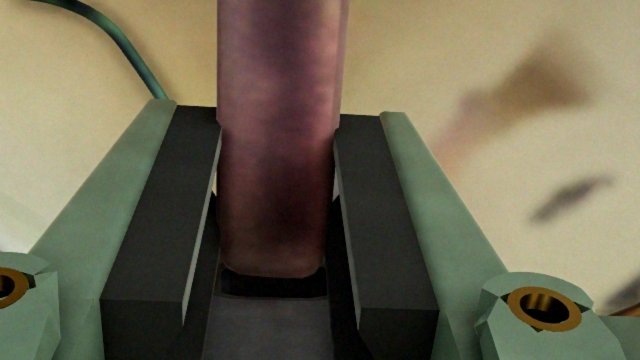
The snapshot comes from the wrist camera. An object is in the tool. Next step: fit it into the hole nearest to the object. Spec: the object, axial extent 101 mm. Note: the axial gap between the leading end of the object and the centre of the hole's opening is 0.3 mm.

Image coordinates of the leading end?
x=275, y=270
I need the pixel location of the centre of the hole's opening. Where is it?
x=276, y=280
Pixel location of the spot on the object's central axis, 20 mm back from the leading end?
x=279, y=163
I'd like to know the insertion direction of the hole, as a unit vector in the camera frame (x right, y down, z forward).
[-0.06, 0.90, 0.44]
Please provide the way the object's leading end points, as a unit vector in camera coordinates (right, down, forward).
[-0.06, 0.90, 0.44]
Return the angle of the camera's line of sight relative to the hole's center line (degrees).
55
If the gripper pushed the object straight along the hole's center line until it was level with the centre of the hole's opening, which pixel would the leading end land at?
x=275, y=271
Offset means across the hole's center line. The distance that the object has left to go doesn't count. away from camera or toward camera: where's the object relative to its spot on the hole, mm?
away from camera, 2.6 mm
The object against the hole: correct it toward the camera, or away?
toward the camera
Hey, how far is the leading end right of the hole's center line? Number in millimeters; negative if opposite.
-0.3
